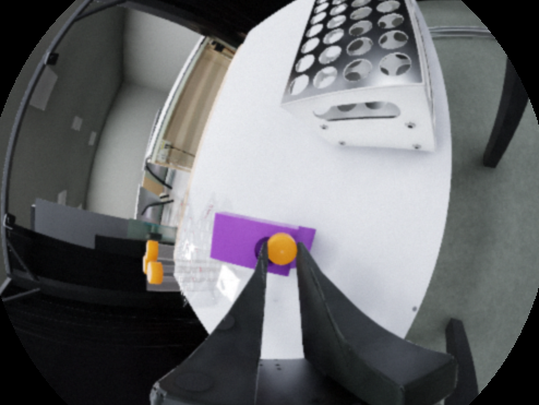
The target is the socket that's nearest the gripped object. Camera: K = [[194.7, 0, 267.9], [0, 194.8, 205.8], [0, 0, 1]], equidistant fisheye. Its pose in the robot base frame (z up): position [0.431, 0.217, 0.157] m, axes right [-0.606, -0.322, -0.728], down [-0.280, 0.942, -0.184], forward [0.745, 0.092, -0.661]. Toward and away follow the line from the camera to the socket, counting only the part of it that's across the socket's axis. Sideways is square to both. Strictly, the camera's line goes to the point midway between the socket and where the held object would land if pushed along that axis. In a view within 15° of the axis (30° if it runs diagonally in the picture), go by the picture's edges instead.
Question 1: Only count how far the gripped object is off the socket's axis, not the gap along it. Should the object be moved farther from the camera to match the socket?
Yes
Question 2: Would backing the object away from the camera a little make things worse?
No
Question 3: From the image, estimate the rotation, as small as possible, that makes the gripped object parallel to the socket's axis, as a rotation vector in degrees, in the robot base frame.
[1, 10, 1]
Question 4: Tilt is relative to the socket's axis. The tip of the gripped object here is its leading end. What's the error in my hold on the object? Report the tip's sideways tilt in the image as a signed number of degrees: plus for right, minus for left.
-10°
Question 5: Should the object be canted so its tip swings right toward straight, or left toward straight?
Right
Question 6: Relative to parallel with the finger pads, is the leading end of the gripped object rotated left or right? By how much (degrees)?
Right, 1°
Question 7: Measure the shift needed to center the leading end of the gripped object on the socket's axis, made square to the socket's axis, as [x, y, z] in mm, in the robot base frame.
[5.2, 8.1, 4.5]
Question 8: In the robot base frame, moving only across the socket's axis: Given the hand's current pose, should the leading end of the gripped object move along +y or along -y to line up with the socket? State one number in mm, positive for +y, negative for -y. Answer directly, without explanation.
8.1
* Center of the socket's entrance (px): [269, 251]
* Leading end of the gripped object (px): [281, 246]
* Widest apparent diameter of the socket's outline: 31 px
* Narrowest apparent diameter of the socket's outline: 29 px
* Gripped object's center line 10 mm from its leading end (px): [282, 251]
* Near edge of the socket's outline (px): [276, 238]
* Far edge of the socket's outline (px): [263, 264]
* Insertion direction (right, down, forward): [0.16, -0.04, 0.99]
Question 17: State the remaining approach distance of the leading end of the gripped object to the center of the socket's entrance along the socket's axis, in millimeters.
Hard to tell from this far: probably 2 to 18 mm. A closer look would help.
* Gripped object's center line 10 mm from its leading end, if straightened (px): [279, 250]
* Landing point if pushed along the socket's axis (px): [281, 245]
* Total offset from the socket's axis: 10.7 mm
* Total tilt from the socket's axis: 10°
